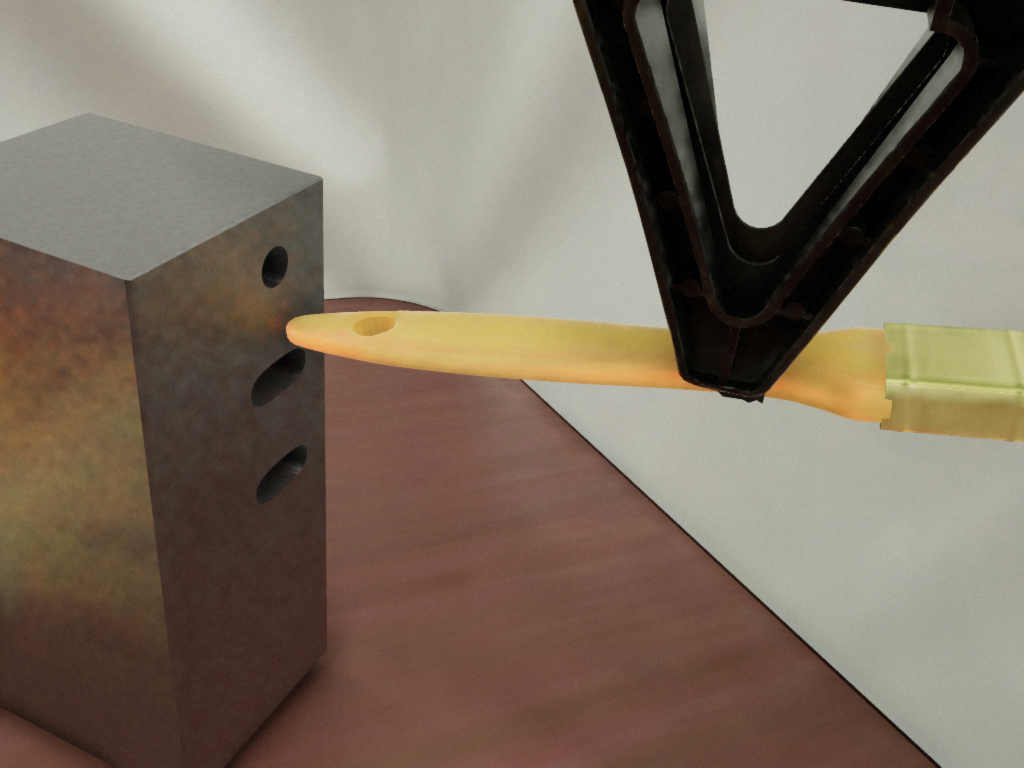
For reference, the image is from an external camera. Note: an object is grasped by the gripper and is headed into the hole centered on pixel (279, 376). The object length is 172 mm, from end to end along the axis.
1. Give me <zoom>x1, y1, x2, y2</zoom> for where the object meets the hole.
<zoom>130, 150, 550, 570</zoom>
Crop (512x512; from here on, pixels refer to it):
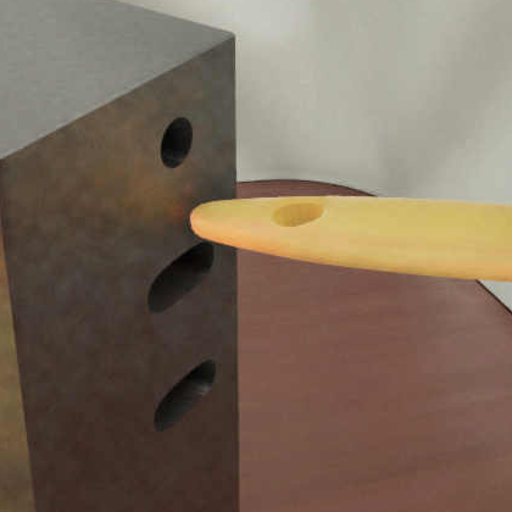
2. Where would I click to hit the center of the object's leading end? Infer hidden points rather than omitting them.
[193, 218]
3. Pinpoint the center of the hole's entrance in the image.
[181, 276]
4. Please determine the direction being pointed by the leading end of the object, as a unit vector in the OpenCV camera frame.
[-0.96, -0.08, 0.27]
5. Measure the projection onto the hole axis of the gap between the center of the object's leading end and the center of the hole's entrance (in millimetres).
1.8 mm
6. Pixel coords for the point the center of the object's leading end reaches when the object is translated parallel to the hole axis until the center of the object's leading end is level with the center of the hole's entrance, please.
[183, 215]
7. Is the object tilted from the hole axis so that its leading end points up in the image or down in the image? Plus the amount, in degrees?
down, 13°
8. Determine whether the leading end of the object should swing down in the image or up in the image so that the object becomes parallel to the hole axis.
up
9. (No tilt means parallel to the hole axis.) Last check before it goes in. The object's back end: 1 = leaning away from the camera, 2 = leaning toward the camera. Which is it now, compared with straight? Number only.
1
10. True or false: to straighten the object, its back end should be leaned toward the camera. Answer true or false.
true
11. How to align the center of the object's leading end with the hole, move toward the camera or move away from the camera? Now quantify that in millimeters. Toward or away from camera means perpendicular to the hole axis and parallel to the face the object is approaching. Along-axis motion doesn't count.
away, 5.6 mm
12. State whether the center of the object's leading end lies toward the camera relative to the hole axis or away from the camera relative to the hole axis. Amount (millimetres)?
toward, 5.6 mm
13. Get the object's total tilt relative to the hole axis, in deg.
13°
